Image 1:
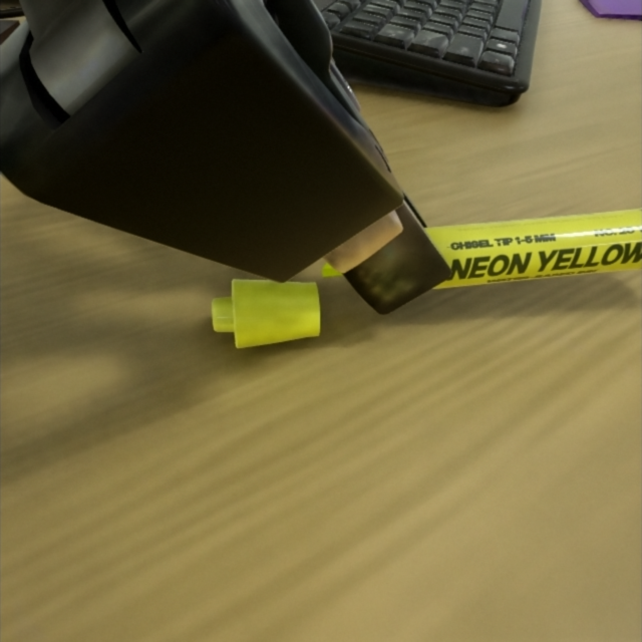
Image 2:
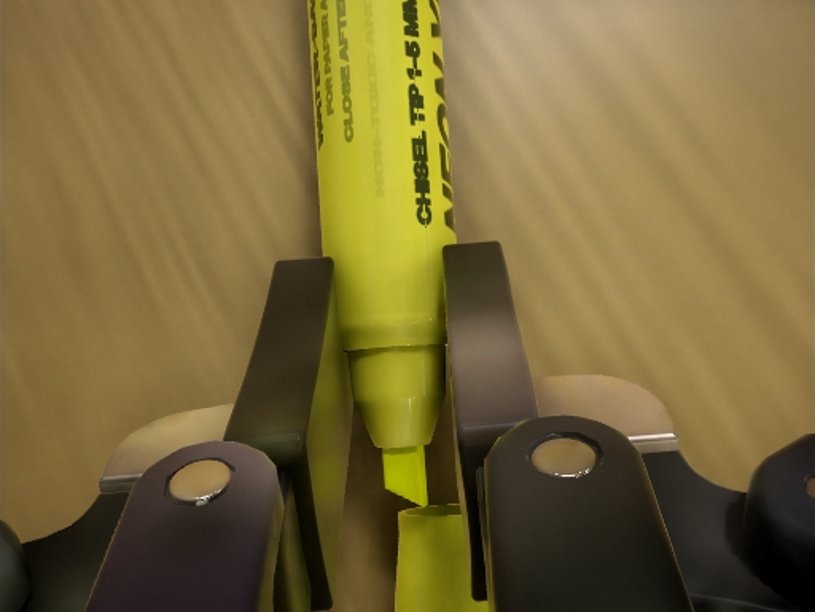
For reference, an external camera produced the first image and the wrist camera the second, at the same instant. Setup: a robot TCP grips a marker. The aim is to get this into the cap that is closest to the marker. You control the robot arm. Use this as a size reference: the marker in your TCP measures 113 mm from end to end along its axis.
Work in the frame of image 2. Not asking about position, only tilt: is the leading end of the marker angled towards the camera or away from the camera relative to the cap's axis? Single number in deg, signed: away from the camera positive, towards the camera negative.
+2.7
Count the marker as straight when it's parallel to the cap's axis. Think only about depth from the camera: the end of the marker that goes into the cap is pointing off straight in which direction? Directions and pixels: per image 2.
Away from the camera
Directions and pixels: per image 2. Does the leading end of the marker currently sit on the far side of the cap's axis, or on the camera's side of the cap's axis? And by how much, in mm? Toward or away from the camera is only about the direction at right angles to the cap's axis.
Camera's side, 10 mm
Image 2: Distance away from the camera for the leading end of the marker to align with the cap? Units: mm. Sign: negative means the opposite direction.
+10
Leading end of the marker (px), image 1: (321, 270)
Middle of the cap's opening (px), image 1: (316, 309)
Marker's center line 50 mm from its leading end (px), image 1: (499, 253)
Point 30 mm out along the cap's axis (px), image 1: (422, 303)
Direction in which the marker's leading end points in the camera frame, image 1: [-0.99, 0.10, -0.10]
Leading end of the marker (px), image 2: (414, 506)
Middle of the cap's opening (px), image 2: (453, 509)
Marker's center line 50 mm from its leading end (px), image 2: (387, 109)
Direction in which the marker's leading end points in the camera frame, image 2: [0.07, 0.99, -0.08]
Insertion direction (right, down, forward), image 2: [0.06, 0.99, -0.13]
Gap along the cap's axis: 2 mm
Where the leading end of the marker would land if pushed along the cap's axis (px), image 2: (415, 520)
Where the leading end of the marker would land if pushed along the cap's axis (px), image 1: (315, 270)
